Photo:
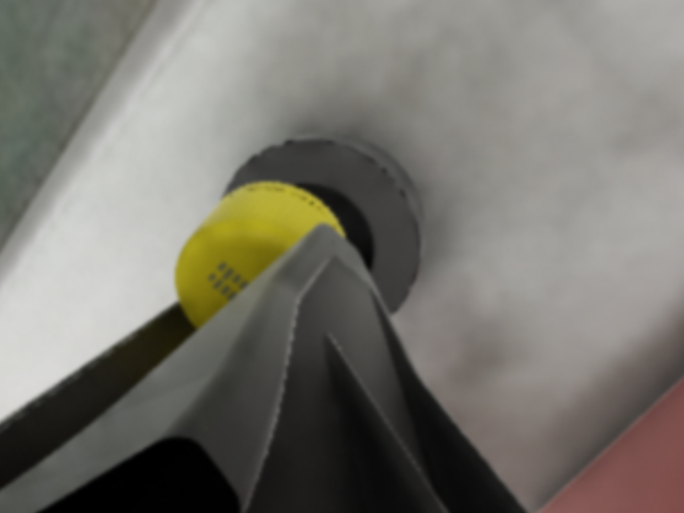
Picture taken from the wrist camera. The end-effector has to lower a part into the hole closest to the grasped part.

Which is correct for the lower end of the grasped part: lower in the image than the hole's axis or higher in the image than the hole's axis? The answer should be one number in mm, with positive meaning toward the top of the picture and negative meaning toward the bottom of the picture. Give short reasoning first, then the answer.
Leading end at (275, 250), hole at (308, 247)
Gap along the axis ≈ 24.5 mm
Pushed straight in, it lands at (307, 222)
Its miss has a component of 25.3 px toward the top of the picture
Scale that way ≈ 3.57 px/mm
Offset = 25.3 / 3.57 = 7.1 mm
Final answer: 7.1

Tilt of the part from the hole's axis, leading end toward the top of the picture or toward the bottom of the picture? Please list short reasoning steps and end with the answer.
Leading end at (275, 250)
10 mm back along its center line: (262, 273)
If it were straight, that would be at (257, 265)
The difference has a component of 7.9 px toward the bottom of the picture
At about 4.63 px/mm, that's 7.9 / 4.63 = 1.7 mm
Its rear end leans asin(1.7 / 10) = 10° that way, so its leading end points toward the top of the picture
Final answer: up
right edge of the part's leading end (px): (348, 255)
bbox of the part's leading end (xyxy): [207, 181, 348, 309]
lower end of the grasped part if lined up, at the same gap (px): (277, 280)
